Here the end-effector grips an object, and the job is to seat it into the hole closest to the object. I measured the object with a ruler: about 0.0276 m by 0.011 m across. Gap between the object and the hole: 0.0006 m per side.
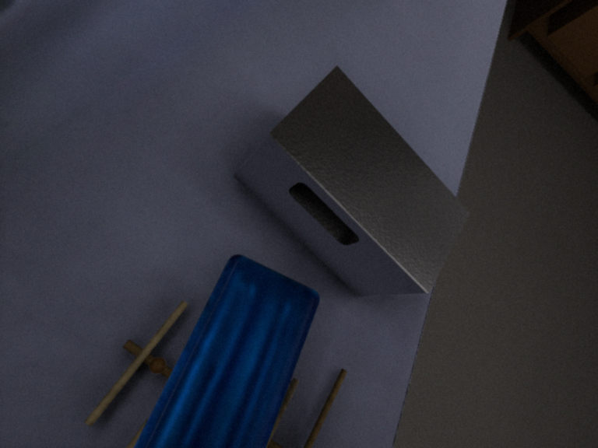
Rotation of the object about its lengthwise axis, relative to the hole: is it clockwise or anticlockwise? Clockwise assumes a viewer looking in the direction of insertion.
anticlockwise
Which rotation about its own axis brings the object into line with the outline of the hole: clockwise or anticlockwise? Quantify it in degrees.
11° clockwise
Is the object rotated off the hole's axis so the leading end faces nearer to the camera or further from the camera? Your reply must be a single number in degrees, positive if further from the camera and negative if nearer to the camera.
-2
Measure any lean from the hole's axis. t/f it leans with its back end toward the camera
false
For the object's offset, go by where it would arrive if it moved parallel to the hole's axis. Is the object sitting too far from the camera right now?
No
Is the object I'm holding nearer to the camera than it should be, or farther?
It's nearer than it should be.
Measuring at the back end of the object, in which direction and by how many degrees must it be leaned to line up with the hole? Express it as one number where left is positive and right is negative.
+14°
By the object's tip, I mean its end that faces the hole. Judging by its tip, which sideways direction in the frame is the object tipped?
Left
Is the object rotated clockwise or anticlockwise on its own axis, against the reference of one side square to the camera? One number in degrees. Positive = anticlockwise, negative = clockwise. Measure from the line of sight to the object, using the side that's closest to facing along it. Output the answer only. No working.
-8
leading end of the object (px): [276, 274]
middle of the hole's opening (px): [323, 215]
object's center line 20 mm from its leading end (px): [246, 343]
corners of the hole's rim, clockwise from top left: [286, 190], [301, 180], [362, 240], [342, 246]
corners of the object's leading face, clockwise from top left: [235, 249], [324, 291], [312, 296], [230, 258]
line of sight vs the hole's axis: 60°
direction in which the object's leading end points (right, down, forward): [0.36, -0.84, 0.41]
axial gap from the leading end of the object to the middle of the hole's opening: 30 mm
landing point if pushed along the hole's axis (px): [330, 203]
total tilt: 14°
